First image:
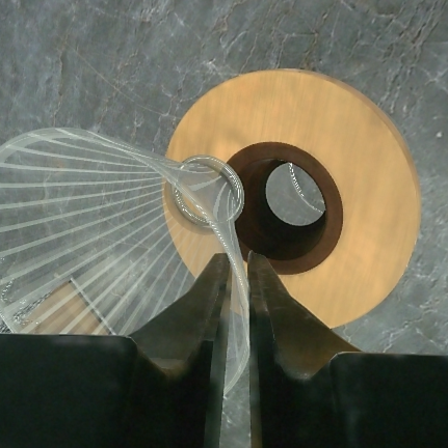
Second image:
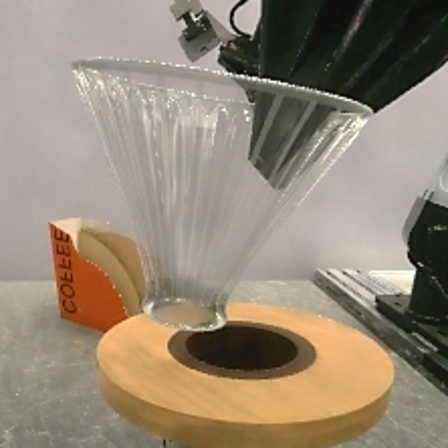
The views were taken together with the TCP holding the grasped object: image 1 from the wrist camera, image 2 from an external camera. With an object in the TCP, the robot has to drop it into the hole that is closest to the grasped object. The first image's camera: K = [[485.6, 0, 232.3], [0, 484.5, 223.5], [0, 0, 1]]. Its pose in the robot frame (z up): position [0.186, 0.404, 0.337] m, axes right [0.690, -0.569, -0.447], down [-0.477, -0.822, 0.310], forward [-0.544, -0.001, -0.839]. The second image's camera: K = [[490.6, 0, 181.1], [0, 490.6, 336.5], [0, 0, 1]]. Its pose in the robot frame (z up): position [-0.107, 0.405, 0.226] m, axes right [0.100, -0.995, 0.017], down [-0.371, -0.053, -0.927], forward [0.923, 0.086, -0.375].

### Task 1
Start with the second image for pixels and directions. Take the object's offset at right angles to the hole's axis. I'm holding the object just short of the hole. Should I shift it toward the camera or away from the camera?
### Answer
I should shift it away from the camera.
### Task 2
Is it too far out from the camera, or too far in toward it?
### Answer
Too far in toward the camera, 11.3 mm.
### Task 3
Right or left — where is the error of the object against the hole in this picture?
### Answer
Left
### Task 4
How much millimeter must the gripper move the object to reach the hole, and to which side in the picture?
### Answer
23.3 mm to the right
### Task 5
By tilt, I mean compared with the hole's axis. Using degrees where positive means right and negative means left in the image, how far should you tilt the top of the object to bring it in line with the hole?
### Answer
-7.8°
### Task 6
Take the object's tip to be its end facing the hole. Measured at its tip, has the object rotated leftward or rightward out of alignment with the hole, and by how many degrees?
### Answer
Leftward, 7.8°
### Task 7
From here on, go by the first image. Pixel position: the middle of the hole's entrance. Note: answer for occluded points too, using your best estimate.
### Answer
[274, 211]
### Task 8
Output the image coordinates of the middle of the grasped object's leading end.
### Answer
[208, 191]
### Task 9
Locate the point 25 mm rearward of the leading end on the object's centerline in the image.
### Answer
[181, 215]
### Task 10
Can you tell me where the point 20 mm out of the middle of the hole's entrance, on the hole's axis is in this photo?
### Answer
[255, 225]
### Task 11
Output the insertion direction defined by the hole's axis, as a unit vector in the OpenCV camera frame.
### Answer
[0.45, -0.31, 0.84]
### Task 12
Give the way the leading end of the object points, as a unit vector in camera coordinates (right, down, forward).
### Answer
[0.37, -0.42, 0.83]
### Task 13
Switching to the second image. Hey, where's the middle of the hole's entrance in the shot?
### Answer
[240, 345]
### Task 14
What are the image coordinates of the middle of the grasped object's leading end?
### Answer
[184, 314]
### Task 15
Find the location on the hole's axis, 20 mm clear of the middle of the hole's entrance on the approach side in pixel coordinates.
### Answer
[243, 300]
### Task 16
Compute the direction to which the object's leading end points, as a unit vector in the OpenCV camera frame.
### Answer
[-0.15, 0.91, 0.39]
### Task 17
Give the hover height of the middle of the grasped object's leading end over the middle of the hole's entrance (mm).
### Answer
16.7
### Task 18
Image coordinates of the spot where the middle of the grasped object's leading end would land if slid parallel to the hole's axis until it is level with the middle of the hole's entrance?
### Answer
[183, 354]
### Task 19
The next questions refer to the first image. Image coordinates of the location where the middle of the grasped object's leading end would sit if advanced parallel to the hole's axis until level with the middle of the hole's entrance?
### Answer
[226, 182]
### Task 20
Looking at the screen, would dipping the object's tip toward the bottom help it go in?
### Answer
Yes
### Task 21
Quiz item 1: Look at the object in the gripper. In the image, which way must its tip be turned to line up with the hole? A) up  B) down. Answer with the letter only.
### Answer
B
